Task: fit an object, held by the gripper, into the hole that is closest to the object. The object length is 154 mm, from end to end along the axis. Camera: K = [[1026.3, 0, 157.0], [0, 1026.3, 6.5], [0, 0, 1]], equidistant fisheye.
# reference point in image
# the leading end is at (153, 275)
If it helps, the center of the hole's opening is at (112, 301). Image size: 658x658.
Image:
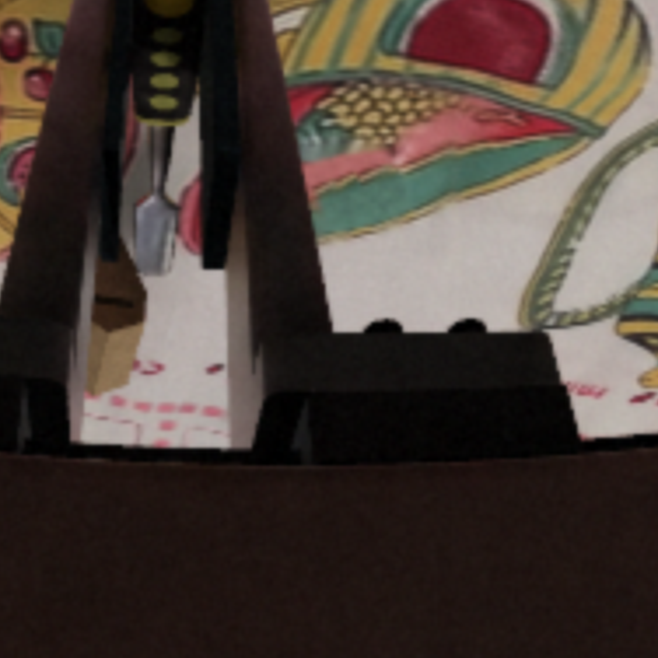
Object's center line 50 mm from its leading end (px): (163, 98)
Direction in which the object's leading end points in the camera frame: [-0.04, 0.76, 0.64]
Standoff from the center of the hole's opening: 0.9 mm
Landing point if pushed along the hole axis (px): (152, 278)
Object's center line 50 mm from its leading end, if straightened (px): (205, 85)

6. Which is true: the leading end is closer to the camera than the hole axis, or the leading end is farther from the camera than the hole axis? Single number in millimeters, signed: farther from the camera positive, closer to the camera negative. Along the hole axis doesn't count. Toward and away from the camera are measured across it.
8.3

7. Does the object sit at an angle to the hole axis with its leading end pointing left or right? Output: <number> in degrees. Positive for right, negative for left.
7

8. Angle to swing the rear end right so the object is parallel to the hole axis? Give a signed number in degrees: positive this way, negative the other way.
7

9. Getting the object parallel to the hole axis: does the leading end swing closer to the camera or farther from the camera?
Closer
